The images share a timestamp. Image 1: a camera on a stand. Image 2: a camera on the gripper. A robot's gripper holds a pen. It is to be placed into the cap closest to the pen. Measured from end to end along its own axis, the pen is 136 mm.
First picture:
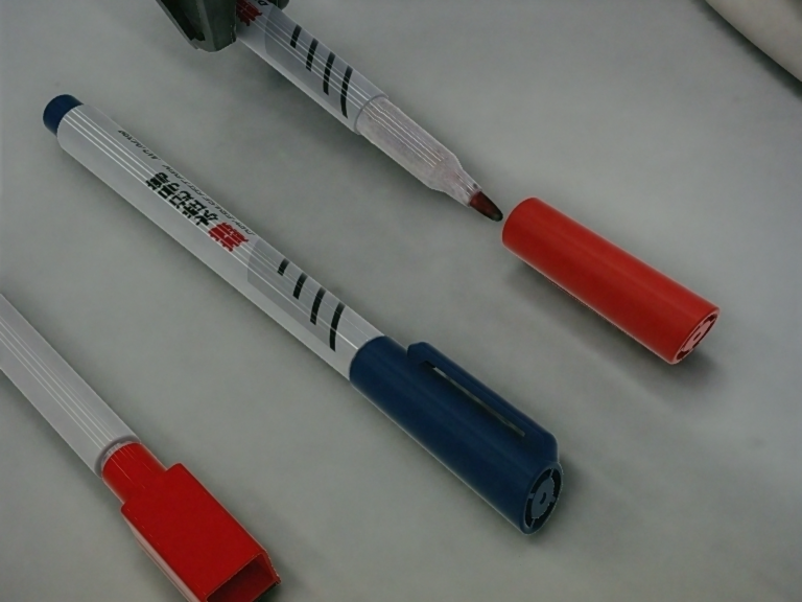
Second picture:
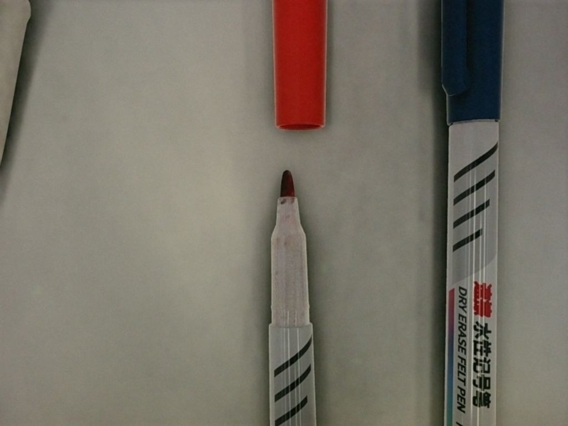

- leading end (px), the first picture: (501, 219)
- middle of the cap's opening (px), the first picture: (521, 223)
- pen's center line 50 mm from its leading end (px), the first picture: (325, 77)
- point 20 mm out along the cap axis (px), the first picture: (446, 174)
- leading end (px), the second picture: (286, 170)
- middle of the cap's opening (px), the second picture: (300, 127)
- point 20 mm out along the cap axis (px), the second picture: (300, 217)
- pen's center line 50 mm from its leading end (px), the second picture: (292, 386)
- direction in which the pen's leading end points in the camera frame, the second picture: [-0.02, -0.99, 0.13]
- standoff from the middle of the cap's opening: 9.3 mm
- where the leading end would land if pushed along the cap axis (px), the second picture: (286, 131)
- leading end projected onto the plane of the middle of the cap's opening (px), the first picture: (536, 242)
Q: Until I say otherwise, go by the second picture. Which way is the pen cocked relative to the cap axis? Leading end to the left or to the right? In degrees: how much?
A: left, 1°
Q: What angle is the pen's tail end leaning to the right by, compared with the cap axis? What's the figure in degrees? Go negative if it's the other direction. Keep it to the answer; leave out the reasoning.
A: 1
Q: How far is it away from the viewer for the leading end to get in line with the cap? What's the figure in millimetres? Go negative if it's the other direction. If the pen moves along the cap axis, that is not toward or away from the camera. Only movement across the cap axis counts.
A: -7.9
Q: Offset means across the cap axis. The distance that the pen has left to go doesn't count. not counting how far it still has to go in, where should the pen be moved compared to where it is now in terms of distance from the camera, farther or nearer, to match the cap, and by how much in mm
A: nearer, 7.9 mm
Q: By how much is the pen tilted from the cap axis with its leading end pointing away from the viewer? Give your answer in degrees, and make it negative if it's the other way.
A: 12
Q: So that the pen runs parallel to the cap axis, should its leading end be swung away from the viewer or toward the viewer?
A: toward
